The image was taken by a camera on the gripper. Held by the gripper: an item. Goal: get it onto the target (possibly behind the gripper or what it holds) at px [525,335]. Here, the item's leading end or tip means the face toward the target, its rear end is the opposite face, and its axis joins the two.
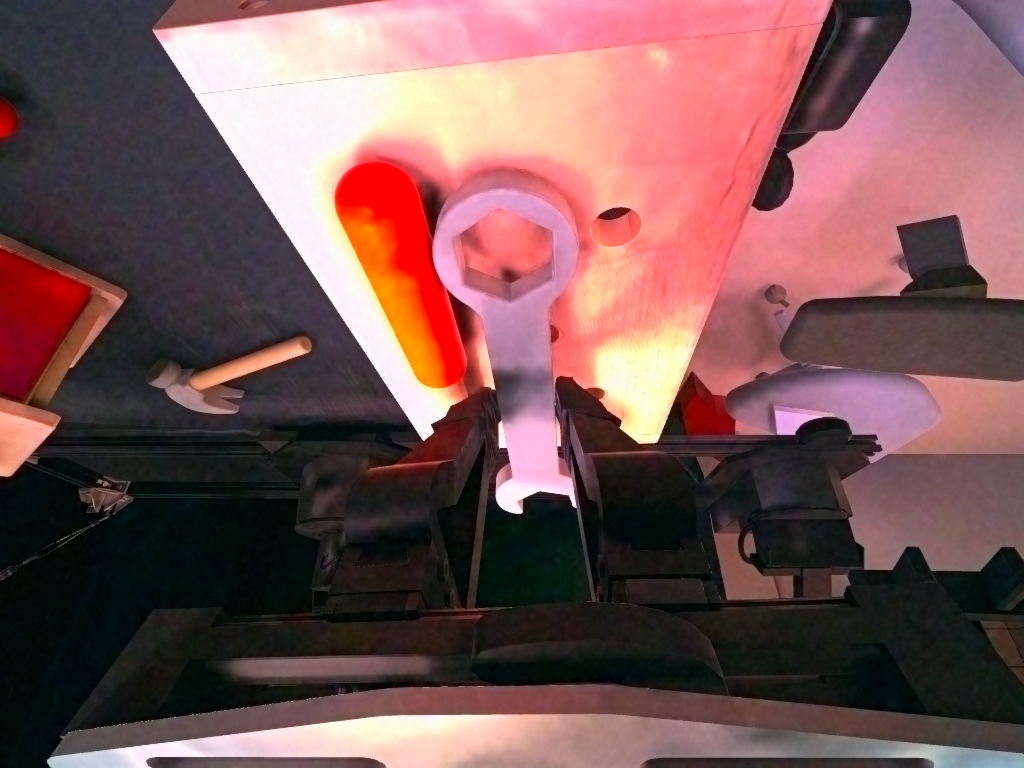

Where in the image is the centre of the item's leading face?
(524, 390)
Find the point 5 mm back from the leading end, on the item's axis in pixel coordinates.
(524, 401)
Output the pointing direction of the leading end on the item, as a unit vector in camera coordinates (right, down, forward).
[0.01, -0.75, 0.66]
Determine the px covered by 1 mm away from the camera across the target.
1.6
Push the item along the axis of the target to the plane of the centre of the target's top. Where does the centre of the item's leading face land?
(524, 353)
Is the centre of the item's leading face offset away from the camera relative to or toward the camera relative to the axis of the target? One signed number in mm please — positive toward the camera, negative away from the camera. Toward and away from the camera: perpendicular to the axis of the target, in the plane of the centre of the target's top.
-11.4
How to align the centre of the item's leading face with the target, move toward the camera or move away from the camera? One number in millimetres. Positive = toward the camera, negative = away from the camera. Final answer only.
11.4
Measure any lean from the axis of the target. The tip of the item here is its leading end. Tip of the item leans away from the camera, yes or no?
Yes
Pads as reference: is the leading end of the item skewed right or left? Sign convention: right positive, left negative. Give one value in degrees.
0
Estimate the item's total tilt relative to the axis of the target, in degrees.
10 degrees
